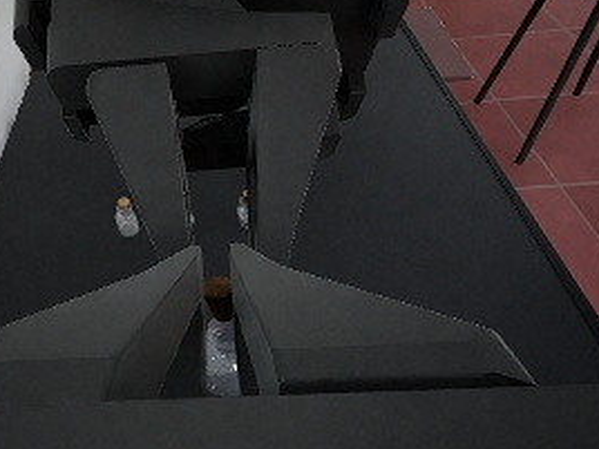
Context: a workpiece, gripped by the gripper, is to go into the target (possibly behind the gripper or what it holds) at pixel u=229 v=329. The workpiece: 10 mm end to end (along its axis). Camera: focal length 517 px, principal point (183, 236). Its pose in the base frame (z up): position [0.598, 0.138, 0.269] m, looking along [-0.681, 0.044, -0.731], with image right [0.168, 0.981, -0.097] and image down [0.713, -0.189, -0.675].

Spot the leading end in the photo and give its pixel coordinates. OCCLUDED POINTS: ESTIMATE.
(226, 315)
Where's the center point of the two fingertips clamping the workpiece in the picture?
(216, 270)
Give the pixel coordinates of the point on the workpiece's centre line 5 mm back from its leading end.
(221, 301)
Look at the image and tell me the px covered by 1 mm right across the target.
4.3
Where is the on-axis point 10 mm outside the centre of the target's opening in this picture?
(227, 304)
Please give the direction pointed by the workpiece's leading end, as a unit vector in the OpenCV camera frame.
[0.28, 0.76, 0.58]
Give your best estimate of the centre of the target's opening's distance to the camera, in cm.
12.4 cm
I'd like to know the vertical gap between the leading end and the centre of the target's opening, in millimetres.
1
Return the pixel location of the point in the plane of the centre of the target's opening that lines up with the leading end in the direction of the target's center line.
(226, 318)
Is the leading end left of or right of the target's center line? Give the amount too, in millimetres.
1 mm left
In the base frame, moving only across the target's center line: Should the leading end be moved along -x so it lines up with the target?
No
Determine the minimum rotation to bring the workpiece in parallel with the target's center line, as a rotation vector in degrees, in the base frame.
[-9, 11, 0]
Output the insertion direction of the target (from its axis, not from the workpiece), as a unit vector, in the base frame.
[0.00, 0.00, -1.00]
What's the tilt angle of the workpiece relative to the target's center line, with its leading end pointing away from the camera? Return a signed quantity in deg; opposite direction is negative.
-9.6
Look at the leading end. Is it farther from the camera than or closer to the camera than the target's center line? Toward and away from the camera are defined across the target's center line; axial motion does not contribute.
Farther
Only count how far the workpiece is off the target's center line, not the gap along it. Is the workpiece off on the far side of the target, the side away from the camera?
Yes
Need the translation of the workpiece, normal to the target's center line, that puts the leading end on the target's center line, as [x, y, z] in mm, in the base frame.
[3.0, 0.0, 0.0]
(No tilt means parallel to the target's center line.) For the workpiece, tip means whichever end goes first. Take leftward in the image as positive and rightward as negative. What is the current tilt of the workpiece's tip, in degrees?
-10.7°
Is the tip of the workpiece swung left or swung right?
It's swung right.
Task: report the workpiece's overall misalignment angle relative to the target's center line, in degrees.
14.4
